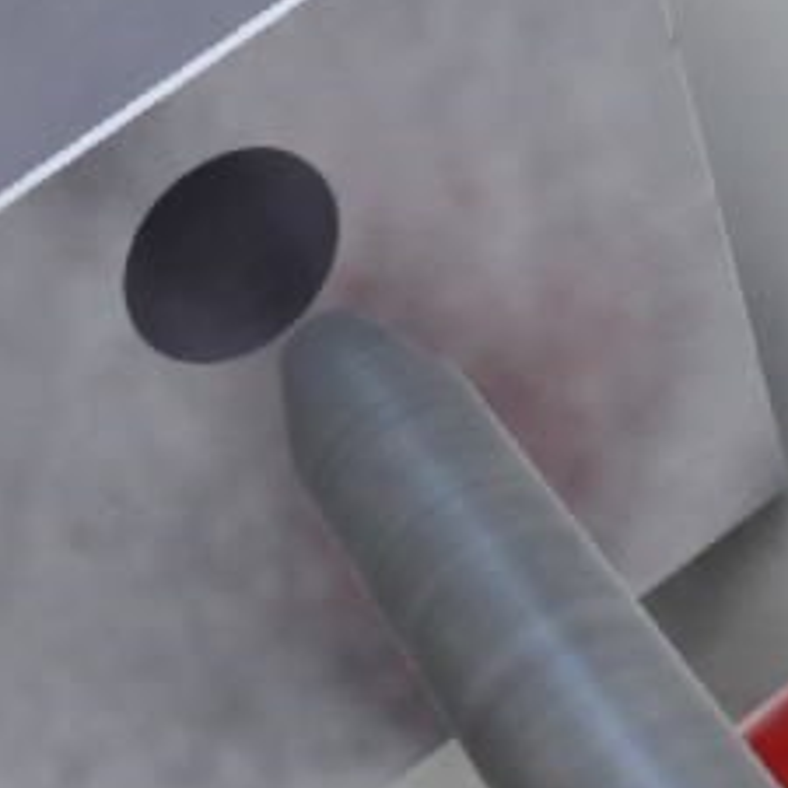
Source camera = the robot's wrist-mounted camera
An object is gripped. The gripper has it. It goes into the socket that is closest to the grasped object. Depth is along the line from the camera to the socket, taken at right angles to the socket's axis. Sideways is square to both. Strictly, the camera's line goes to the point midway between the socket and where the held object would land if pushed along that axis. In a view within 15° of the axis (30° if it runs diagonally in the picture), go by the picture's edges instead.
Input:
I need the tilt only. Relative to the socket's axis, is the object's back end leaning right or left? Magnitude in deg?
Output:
Left, 6.9 deg
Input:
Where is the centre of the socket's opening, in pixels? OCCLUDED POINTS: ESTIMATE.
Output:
[234, 258]
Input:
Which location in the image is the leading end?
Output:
[324, 350]
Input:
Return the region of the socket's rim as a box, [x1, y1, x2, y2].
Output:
[123, 147, 339, 364]
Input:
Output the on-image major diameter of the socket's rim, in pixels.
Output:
243 px
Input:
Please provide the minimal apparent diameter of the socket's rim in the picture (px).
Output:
183 px
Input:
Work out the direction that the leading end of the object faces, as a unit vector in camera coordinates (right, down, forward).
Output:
[-0.39, -0.61, 0.69]
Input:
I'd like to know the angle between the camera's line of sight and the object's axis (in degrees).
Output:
43.3 deg
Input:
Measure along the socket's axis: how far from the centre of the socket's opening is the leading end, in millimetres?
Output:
8 mm
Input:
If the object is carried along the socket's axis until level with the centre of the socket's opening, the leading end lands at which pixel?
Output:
[235, 260]
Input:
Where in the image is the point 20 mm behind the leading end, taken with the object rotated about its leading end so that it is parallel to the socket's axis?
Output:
[606, 633]
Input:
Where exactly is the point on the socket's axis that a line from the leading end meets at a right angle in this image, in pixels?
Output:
[323, 348]
